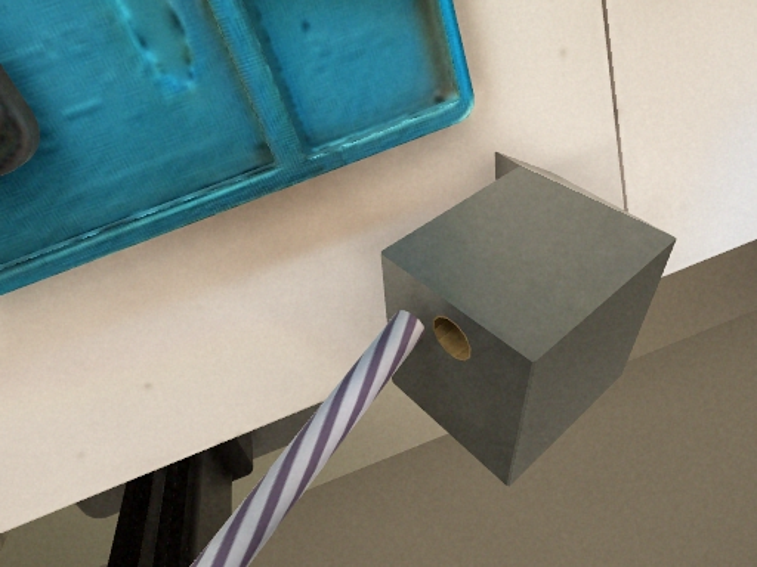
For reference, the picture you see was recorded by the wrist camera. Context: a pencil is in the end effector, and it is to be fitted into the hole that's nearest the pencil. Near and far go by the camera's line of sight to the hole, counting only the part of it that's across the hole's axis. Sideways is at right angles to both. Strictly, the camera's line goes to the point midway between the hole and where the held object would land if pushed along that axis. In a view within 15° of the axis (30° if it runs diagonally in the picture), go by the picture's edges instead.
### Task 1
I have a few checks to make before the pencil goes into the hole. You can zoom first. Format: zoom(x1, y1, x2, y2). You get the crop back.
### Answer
zoom(250, 150, 530, 430)
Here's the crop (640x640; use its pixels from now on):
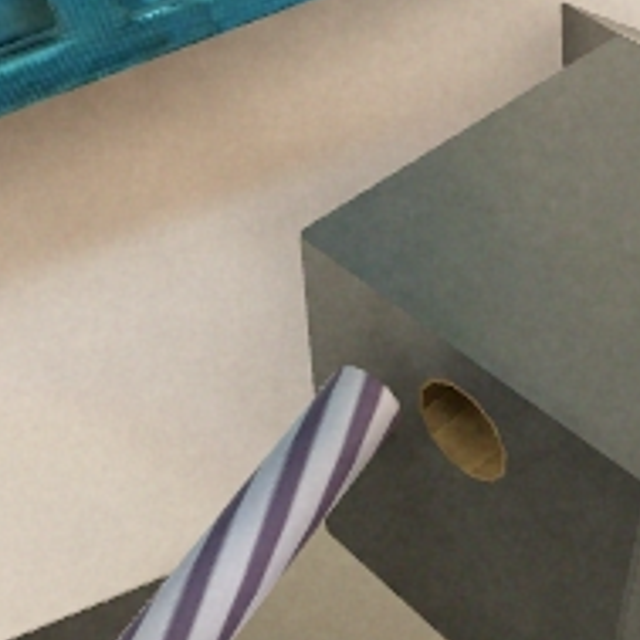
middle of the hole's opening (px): (461,430)
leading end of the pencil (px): (369,392)
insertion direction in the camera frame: [0.76, -0.49, 0.43]
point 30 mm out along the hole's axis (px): (191,636)
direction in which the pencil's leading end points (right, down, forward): [0.58, -0.68, 0.45]
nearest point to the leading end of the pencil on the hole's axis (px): (438,447)

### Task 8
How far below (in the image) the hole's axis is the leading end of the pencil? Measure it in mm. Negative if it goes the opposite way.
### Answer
-7.6

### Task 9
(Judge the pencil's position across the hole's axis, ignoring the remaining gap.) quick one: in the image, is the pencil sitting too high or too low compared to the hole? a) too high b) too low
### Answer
a

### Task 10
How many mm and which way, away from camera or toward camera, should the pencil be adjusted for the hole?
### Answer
4.7 mm toward the camera.

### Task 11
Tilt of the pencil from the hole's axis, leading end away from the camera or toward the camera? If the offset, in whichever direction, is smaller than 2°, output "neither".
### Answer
neither

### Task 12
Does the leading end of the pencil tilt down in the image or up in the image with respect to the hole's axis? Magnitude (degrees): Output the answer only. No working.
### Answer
up, 15°

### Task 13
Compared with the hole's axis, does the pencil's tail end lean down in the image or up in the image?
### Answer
down
